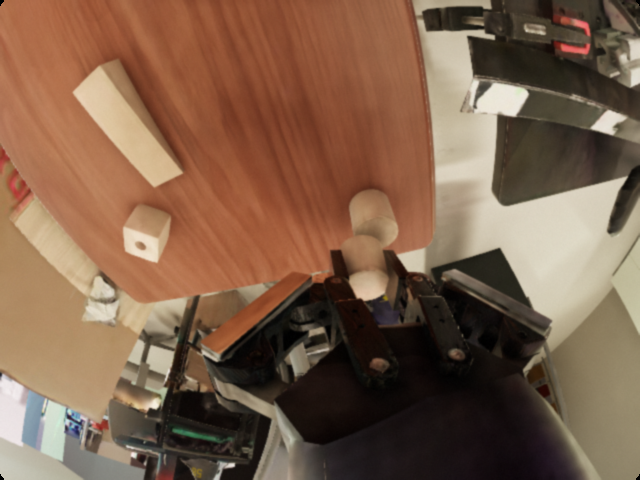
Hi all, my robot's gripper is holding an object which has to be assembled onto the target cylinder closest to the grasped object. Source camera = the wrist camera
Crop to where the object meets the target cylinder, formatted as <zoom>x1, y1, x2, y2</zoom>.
<zoom>250, 160, 390, 300</zoom>
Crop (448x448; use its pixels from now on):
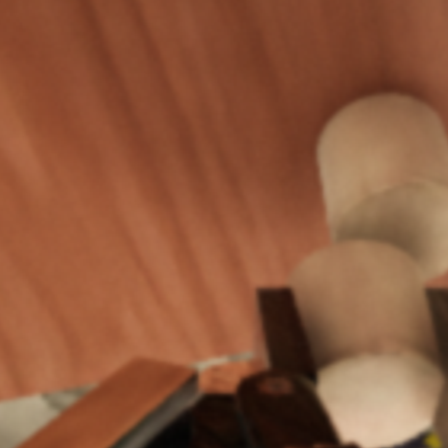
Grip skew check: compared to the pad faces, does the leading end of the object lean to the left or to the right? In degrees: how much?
0°
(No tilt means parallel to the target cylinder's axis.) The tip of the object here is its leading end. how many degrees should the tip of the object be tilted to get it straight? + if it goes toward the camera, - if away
+3°
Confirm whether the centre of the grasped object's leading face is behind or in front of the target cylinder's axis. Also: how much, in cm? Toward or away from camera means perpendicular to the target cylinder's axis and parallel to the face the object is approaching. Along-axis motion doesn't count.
Behind, 0.87 cm
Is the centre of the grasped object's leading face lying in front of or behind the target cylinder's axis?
Behind
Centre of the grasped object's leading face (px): (352, 292)
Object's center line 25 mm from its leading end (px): (369, 388)
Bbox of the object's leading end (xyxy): [281, 239, 422, 341]
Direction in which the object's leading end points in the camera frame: [-0.03, -0.67, 0.75]
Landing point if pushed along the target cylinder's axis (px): (350, 281)
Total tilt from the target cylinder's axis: 3°
